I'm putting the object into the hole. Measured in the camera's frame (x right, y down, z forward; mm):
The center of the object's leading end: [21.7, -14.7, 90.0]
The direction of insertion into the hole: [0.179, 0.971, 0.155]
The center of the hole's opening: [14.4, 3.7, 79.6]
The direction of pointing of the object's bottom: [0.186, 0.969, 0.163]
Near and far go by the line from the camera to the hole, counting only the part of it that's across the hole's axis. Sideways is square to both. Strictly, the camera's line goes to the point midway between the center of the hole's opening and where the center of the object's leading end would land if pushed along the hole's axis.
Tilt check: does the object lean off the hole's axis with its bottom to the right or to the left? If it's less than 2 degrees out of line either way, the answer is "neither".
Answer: neither
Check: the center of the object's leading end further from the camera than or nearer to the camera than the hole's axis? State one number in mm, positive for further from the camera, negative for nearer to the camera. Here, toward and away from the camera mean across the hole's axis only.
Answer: 14.8
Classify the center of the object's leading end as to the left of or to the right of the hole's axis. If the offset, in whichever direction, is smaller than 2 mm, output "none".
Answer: Right
